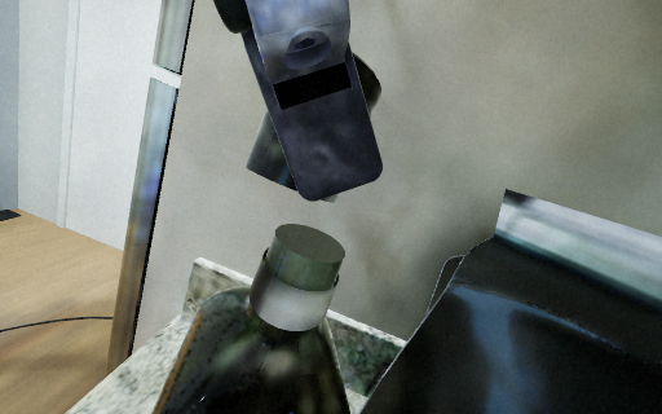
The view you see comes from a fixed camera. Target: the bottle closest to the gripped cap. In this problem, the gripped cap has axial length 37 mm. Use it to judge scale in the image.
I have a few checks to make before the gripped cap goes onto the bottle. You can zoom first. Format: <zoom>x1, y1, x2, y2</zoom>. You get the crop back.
<zoom>160, 100, 400, 340</zoom>
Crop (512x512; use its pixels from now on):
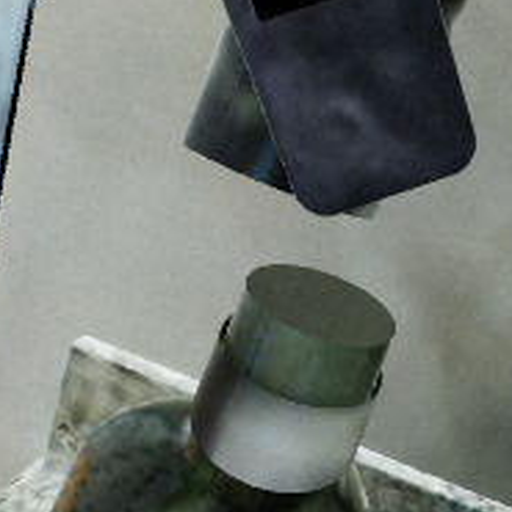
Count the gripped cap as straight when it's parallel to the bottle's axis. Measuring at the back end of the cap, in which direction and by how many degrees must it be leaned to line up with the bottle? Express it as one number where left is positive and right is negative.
+3°
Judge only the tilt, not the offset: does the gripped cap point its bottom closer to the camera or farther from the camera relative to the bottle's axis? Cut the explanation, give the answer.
Closer
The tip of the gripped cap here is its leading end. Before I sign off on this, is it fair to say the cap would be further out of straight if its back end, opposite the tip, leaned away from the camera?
Yes
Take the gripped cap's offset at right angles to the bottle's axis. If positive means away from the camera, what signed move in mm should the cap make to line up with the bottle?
+3.9 mm
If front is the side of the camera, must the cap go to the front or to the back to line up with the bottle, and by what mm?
To the back, 3.9 mm.
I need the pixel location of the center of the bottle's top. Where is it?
[323, 300]
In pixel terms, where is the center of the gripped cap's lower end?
[282, 180]
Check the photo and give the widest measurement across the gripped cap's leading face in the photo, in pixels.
208 px
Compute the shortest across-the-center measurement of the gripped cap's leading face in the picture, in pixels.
17 px
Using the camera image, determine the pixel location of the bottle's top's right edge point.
[396, 324]
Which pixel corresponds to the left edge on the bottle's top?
[247, 275]
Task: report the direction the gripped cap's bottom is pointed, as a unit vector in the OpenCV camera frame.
[-0.39, 0.92, 0.11]
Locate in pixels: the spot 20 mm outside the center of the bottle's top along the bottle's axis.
[363, 195]
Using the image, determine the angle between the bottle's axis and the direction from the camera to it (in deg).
66°
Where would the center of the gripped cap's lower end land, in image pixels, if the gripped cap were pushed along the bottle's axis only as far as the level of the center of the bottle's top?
[247, 285]
